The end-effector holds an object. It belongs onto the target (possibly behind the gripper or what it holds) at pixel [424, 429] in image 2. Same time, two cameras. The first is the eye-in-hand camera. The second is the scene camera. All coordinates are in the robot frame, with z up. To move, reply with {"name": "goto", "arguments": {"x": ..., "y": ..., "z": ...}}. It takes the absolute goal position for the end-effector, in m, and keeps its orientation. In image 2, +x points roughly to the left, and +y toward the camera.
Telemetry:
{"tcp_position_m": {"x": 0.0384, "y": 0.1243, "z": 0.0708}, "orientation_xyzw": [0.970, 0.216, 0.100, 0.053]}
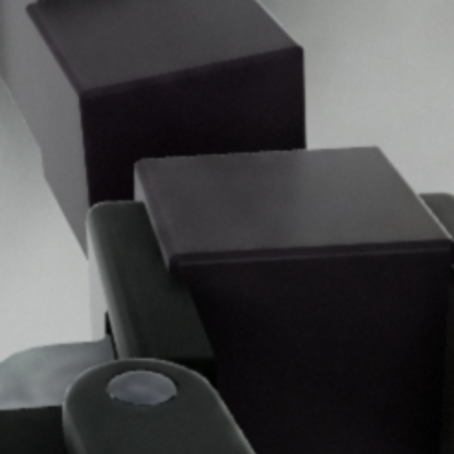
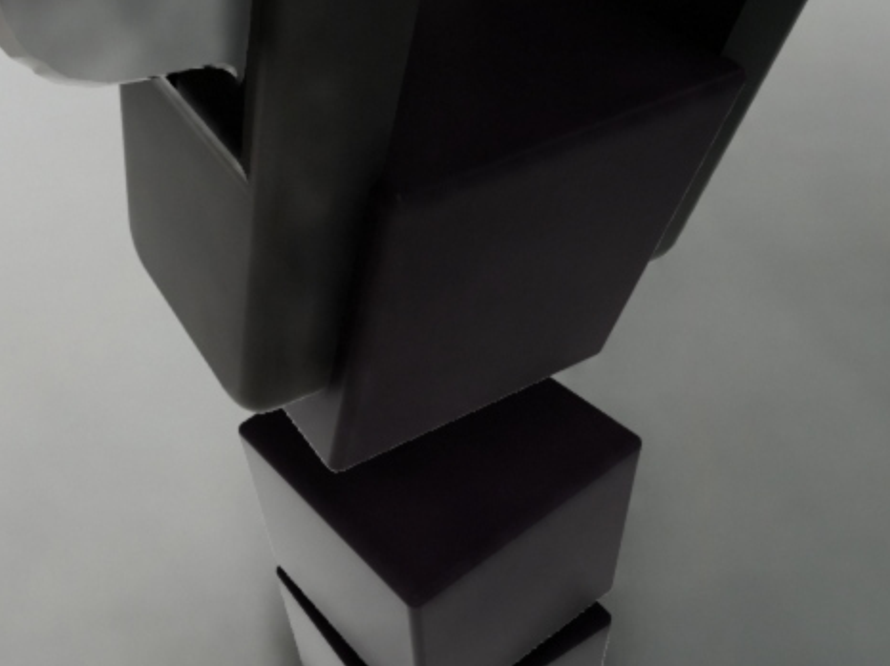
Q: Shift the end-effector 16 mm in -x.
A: {"name": "goto", "arguments": {"x": 0.0224, "y": 0.1243, "z": 0.0708}}
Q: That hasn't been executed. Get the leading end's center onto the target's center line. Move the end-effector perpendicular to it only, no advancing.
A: {"name": "goto", "arguments": {"x": 0.0354, "y": 0.1270, "z": 0.0708}}
